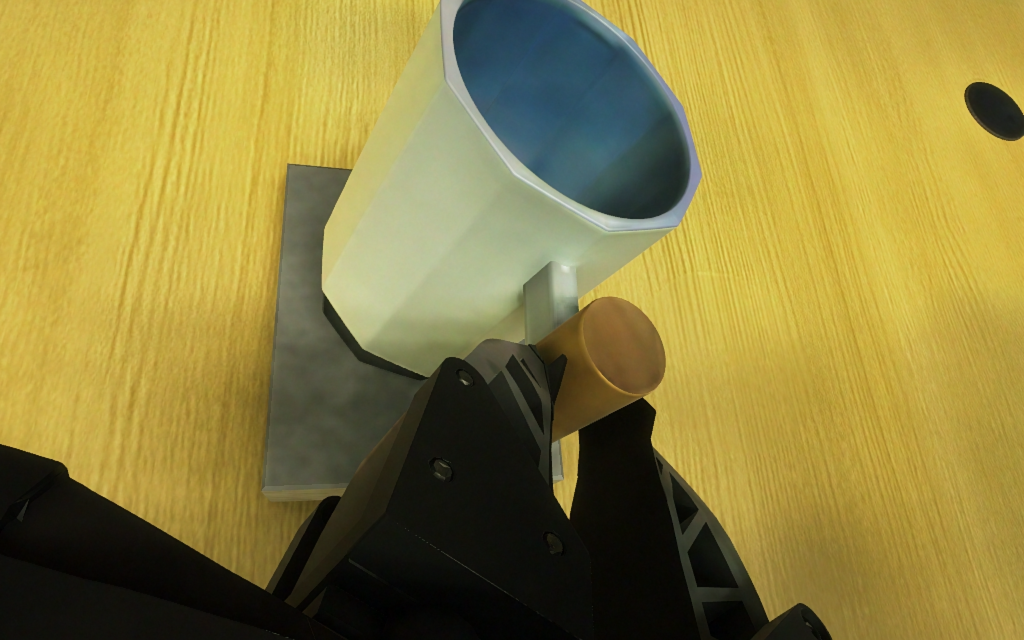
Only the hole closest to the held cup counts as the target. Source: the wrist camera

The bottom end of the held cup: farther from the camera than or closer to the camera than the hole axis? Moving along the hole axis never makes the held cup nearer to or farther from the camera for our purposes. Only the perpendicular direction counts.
Closer

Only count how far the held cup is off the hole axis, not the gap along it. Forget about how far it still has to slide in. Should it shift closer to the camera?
No

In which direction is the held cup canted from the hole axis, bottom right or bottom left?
Left

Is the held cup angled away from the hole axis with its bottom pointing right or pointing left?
Left

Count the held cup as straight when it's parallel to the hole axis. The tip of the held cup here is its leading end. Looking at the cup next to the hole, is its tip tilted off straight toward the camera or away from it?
Its tip is tilted off toward the camera.

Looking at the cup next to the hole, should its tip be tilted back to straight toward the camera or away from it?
Its tip should be tilted back away from the camera.

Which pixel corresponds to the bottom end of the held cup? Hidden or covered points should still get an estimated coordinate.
(424, 278)

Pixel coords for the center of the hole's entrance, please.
(419, 288)

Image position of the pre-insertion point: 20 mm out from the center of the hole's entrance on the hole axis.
(425, 268)

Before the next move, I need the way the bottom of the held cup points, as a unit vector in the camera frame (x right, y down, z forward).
[-0.51, 0.41, 0.76]

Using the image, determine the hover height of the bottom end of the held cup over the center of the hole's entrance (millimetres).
37.0 mm

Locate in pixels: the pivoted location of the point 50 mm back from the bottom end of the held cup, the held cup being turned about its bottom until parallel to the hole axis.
(444, 209)
